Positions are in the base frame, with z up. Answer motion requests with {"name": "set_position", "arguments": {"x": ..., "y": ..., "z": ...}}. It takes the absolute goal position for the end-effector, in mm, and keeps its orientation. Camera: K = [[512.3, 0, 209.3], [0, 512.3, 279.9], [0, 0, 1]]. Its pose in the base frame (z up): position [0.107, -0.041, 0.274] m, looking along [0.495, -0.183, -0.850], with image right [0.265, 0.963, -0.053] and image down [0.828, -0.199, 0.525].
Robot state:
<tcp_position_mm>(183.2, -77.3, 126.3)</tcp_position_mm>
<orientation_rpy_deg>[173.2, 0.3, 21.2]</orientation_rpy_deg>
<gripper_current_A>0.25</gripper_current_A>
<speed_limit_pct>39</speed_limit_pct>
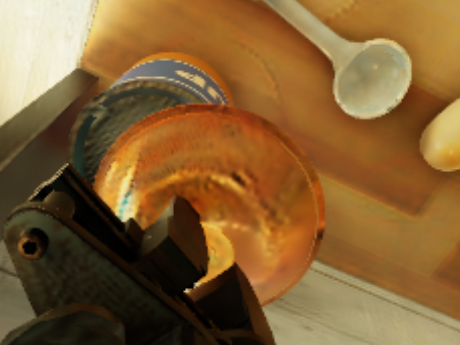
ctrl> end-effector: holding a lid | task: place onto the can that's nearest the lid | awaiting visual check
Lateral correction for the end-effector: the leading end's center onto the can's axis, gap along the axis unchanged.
{"name": "set_position", "arguments": {"x": 167.1, "y": -97.3, "z": 126.3}}
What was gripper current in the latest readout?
0.25 A
